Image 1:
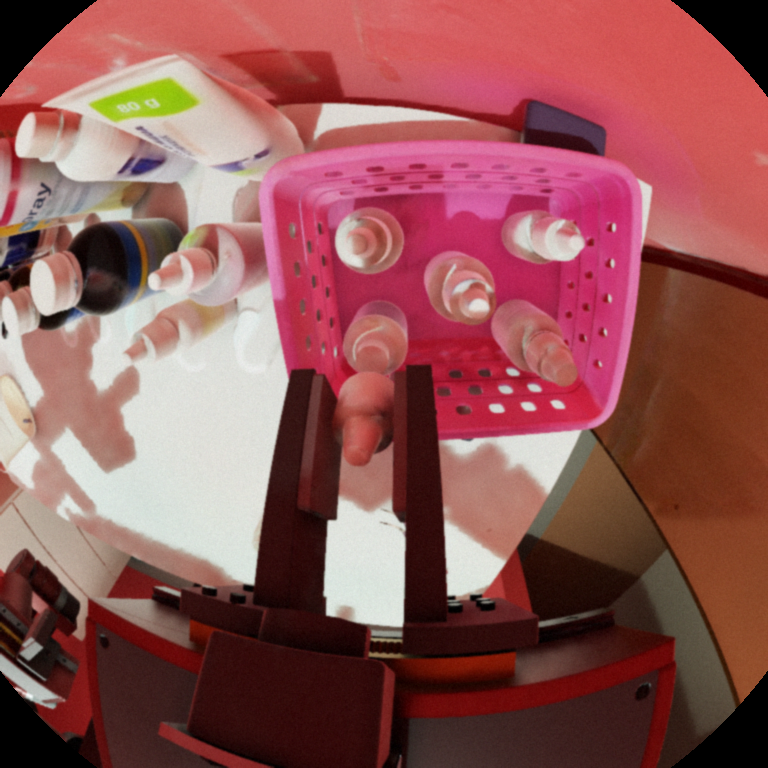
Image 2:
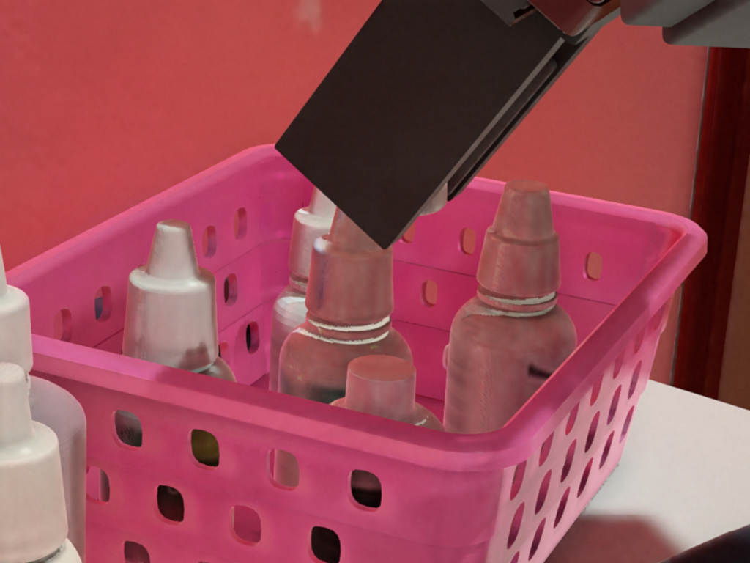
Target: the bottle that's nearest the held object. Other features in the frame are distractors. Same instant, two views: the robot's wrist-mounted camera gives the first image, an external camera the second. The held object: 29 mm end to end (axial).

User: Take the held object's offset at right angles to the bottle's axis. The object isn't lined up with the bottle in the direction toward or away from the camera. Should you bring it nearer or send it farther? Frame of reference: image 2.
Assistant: Nearer
